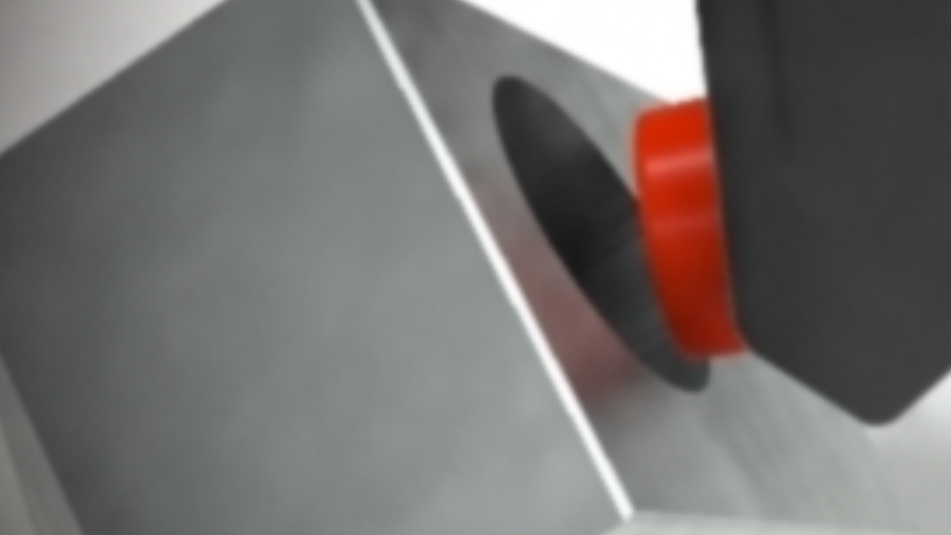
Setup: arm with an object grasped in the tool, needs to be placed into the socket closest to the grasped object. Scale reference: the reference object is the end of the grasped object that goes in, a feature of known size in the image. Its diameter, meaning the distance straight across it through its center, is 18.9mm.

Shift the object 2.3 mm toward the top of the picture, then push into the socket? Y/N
No. Tilt the object's back end 21.3 degrees toward the top of the picture and 3.9 degrees nearer to the camera, pivoting on its leading end. Then make that move, and guide it straight in.
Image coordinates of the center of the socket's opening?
(604, 233)
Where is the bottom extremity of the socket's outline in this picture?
(704, 389)
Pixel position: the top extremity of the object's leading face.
(639, 111)
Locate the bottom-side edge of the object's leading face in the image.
(690, 360)
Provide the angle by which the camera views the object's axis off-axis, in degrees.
80.8 degrees
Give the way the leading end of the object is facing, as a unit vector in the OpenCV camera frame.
[-0.98, 0.18, 0.11]
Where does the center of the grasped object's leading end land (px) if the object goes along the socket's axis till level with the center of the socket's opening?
(619, 265)
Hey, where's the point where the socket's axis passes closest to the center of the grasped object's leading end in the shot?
(649, 204)
